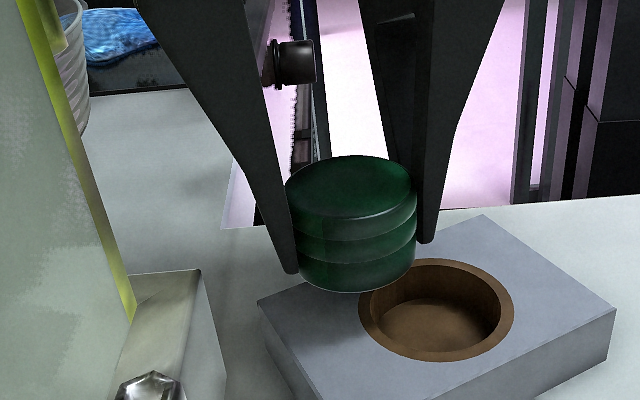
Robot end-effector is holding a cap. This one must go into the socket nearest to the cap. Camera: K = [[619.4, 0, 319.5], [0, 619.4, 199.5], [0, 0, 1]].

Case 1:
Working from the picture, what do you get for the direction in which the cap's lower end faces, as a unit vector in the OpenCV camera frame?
[0.09, 0.85, 0.52]

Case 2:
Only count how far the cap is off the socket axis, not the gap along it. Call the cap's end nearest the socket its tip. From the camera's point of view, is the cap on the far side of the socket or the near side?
The far side

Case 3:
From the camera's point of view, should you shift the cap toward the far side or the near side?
The near side

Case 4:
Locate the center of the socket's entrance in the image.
(434, 304)

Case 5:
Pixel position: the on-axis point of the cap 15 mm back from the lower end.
(349, 208)

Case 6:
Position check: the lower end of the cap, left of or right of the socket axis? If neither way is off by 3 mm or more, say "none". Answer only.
Left

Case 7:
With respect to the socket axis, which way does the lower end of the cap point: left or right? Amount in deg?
0 degrees

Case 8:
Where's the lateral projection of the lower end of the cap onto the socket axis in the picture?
(434, 264)

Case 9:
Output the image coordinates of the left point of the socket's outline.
(369, 306)

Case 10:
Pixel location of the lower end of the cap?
(353, 253)

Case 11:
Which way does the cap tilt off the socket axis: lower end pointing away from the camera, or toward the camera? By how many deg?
Toward, 1 degree

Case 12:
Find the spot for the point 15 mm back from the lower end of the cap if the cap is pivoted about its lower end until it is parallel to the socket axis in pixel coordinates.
(349, 208)
